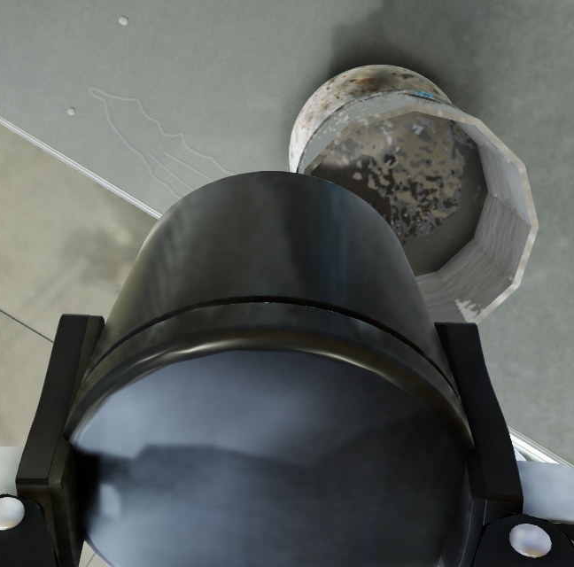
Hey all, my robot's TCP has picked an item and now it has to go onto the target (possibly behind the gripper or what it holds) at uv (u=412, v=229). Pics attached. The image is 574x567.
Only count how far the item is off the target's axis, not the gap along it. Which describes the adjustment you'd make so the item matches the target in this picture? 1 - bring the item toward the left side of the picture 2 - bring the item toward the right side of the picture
2
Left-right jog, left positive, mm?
-27.6 mm
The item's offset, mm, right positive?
-27.6 mm
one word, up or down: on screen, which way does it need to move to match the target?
up
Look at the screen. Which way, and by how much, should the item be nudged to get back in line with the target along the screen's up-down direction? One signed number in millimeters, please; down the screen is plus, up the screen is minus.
-7.5 mm
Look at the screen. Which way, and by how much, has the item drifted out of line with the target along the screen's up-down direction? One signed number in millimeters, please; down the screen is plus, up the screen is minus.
+7.5 mm
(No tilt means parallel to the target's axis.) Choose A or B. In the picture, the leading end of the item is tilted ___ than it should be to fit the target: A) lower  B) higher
B
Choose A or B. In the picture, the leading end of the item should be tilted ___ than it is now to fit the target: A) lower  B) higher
A
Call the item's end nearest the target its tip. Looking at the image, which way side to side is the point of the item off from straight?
Left
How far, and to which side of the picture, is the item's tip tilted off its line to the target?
2° to the left
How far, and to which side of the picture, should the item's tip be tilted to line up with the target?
2° to the right
